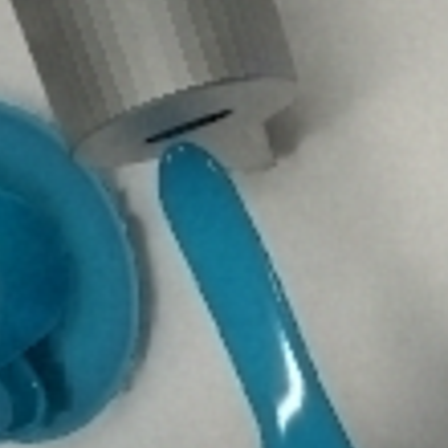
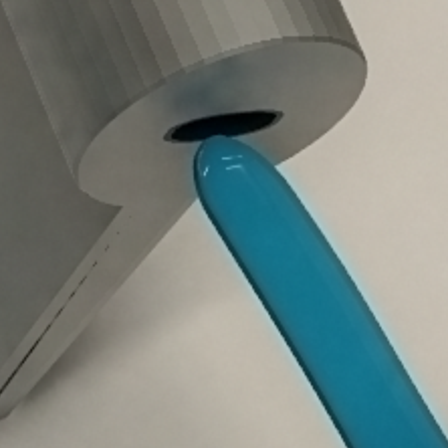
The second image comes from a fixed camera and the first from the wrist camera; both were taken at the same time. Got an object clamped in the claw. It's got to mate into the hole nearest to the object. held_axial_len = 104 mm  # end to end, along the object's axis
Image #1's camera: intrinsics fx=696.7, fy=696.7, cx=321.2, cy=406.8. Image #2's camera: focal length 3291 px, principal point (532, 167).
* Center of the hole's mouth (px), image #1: (188, 127)
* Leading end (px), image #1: (174, 145)
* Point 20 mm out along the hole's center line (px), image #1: (232, 255)
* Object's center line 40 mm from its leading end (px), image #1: (282, 386)
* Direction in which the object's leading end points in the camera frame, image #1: [-0.40, -0.91, -0.11]
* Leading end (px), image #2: (212, 140)
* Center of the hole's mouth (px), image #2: (224, 126)
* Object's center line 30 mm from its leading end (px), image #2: (342, 353)
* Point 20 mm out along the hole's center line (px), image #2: (288, 276)
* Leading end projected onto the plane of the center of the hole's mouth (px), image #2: (205, 125)
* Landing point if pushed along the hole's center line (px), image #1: (170, 132)
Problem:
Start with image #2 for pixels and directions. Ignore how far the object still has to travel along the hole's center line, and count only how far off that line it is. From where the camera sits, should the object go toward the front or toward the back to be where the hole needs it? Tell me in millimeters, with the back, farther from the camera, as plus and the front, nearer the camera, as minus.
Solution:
+2 mm
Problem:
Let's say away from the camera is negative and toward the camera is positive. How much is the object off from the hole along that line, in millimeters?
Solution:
+2 mm
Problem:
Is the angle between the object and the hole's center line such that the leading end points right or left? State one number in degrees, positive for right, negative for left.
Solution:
-7.6
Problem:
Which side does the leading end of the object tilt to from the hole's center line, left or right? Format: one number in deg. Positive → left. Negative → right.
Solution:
7.6
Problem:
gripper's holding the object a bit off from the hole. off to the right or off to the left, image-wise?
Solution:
to the left
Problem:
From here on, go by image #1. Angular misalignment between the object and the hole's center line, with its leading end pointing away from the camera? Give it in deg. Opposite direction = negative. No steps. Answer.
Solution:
5.7
